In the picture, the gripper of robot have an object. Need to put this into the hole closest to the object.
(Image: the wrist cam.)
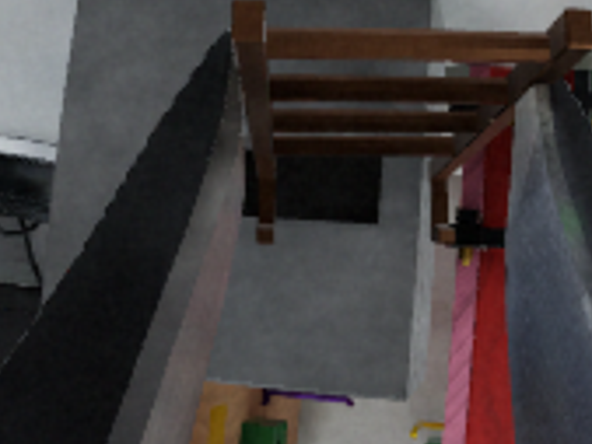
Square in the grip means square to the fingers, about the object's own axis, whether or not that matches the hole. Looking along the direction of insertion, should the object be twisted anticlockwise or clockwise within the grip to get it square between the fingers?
clockwise

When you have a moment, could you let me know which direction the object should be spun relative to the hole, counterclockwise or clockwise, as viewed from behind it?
Clockwise

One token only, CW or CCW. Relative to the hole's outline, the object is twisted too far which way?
CCW

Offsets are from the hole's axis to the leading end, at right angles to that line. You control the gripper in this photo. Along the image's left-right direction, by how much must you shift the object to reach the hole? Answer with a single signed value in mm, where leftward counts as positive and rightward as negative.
+14.2 mm

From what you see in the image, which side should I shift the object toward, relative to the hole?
The left

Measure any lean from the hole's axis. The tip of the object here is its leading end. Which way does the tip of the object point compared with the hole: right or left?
Left

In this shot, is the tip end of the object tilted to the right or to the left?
It's tilted to the left.

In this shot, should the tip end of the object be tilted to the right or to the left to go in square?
It should be tilted to the right.

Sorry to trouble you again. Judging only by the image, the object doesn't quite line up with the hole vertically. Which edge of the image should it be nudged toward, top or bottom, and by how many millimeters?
Top, 7.3 mm
